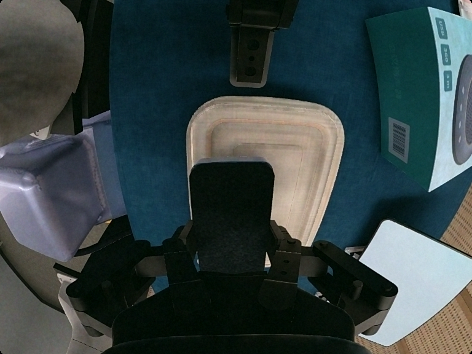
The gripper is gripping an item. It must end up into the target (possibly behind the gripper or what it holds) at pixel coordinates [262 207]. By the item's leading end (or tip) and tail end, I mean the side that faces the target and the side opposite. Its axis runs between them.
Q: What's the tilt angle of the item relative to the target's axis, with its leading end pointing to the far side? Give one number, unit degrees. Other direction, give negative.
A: +8

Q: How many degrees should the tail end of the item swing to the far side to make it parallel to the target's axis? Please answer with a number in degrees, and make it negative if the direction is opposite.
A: +8

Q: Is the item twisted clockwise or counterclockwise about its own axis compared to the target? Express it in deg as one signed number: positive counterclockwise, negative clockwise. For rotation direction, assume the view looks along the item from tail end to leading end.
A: +2

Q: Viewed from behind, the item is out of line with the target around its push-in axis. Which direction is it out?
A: Counterclockwise

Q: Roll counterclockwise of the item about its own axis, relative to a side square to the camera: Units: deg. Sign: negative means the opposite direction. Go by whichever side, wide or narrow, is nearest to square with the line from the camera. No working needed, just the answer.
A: 0

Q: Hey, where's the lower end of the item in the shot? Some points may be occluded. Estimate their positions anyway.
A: (231,224)

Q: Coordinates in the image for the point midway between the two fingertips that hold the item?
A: (231,233)

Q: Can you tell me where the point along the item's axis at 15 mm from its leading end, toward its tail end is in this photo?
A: (231,235)

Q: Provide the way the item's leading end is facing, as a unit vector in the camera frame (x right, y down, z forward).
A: [-0.03, -0.36, 0.93]

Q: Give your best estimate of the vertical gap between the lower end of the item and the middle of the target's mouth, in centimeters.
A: 1.43

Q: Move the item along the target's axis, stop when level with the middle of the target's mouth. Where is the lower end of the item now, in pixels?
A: (231,213)
